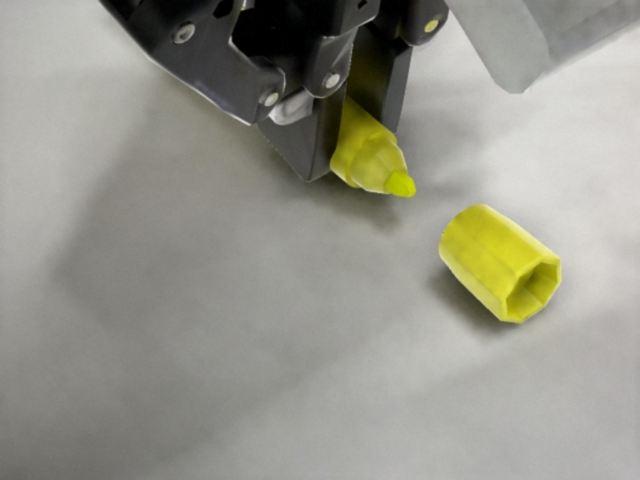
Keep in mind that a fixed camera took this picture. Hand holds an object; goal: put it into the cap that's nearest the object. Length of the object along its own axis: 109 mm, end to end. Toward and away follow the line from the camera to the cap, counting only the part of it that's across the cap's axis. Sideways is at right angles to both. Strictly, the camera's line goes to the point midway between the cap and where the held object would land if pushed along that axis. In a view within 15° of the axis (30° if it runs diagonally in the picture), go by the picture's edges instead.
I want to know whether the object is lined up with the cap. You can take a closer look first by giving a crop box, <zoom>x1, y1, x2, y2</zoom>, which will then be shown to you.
<zoom>340, 80, 550, 290</zoom>
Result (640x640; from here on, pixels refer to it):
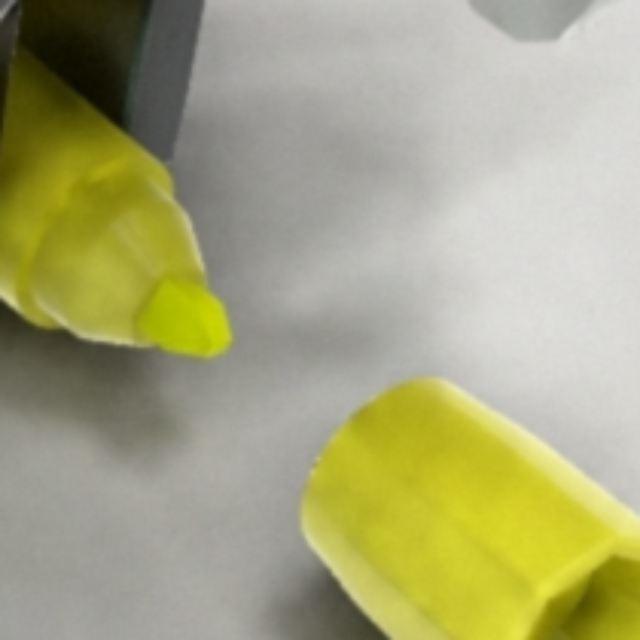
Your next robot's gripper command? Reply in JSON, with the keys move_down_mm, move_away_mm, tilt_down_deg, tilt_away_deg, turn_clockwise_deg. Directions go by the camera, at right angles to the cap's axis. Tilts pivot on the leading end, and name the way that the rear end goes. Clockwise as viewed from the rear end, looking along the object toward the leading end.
{"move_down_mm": -1.6, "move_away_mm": 1.1, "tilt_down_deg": -1, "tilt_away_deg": 2, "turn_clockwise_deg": 0}
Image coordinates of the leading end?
(223, 354)
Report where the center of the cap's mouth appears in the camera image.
(382, 465)
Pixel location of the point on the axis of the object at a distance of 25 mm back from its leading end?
(18, 179)
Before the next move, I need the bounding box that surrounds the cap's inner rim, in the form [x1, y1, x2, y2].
[306, 384, 457, 546]
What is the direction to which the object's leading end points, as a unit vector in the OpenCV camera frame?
[0.62, 0.56, -0.55]
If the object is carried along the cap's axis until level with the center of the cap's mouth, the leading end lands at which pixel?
(362, 476)
